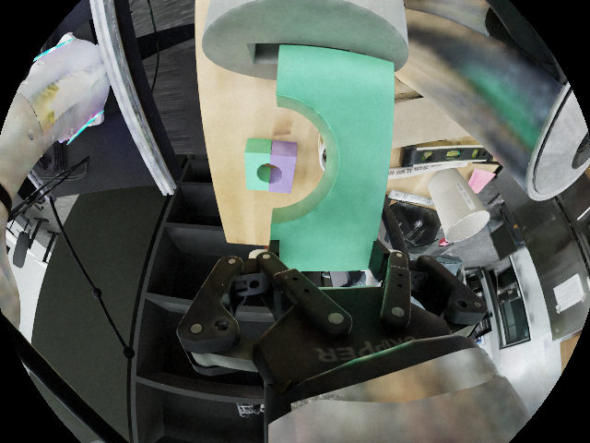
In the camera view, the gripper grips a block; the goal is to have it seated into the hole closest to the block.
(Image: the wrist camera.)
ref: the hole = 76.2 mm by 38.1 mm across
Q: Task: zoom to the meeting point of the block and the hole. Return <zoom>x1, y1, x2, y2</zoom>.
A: <zoom>130, 0, 430, 300</zoom>
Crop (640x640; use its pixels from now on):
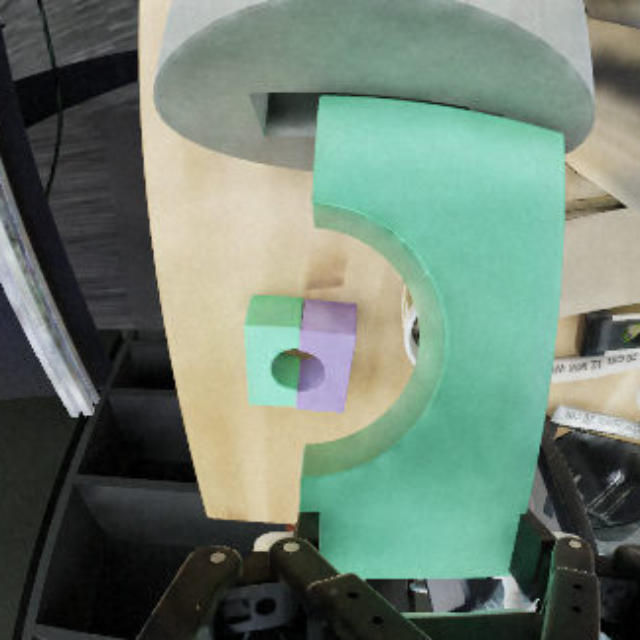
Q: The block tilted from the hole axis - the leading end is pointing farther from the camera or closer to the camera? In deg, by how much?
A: 1 deg farther
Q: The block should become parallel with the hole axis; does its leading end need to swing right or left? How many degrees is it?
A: 0 deg
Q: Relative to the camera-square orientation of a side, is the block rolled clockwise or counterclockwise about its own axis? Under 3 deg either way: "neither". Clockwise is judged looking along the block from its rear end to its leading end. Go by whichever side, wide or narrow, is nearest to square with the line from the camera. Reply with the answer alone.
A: clockwise
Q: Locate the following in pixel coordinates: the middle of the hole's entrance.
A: (373, 119)
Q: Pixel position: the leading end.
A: (435, 128)
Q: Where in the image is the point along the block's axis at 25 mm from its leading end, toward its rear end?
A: (432, 195)
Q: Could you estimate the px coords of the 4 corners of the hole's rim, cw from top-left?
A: (247, 93), (505, 114), (469, 151), (264, 136)
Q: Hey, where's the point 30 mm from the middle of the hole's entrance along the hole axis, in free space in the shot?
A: (368, 200)
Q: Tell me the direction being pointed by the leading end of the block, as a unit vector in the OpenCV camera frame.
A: [0.05, -0.94, -0.33]
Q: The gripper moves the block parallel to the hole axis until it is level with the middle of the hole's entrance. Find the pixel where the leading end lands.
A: (435, 124)
